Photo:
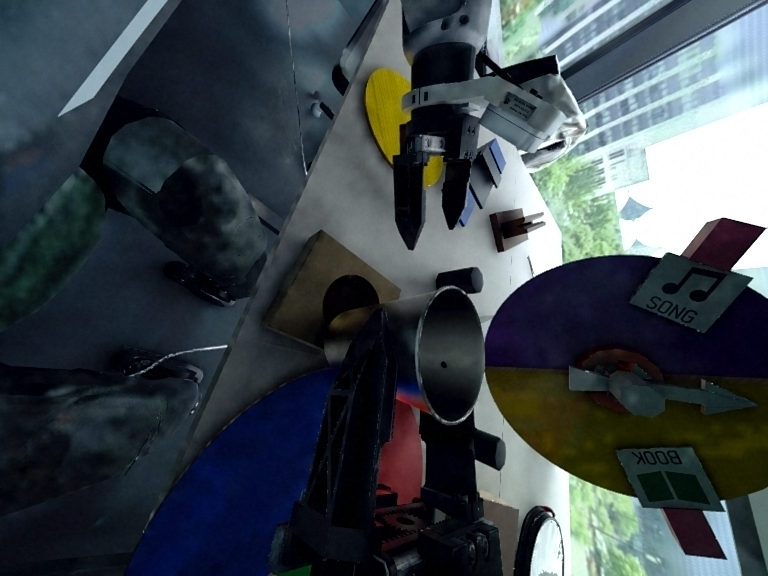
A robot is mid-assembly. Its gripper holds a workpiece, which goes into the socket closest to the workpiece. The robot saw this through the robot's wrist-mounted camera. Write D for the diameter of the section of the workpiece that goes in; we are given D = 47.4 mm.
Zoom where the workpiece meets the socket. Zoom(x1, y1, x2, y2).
zoom(250, 190, 500, 440)
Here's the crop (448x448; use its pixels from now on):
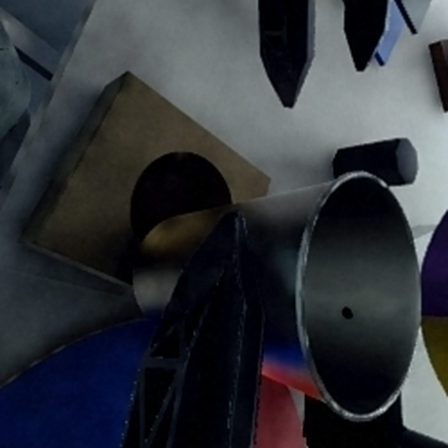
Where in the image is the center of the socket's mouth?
[186, 211]
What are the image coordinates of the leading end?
[181, 271]
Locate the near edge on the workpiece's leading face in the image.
[131, 273]
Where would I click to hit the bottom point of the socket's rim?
[183, 273]
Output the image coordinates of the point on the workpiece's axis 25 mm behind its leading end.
[223, 275]
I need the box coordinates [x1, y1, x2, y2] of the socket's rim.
[129, 151, 233, 273]
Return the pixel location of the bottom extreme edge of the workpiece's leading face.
[179, 330]
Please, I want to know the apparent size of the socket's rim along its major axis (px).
122
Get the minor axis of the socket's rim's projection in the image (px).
103
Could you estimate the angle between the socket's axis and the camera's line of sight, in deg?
33
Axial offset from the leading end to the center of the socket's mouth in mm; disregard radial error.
2.9 mm
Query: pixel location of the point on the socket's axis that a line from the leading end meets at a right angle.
[190, 211]
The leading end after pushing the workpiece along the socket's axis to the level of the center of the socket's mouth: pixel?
[177, 271]
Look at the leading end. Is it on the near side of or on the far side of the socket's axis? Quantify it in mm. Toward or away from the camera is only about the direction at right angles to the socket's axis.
2.8 mm to the near side
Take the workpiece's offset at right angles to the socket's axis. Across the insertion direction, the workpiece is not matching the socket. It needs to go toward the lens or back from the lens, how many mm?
Back from the lens, 2.8 mm.
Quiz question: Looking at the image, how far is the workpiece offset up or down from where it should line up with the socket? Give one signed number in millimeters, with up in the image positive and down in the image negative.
-24.4 mm
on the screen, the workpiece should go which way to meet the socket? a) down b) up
b
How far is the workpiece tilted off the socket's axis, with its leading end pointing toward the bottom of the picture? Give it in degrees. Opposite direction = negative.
1
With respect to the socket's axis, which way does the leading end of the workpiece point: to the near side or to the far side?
Near side
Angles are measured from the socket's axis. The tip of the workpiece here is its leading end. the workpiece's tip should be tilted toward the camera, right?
no
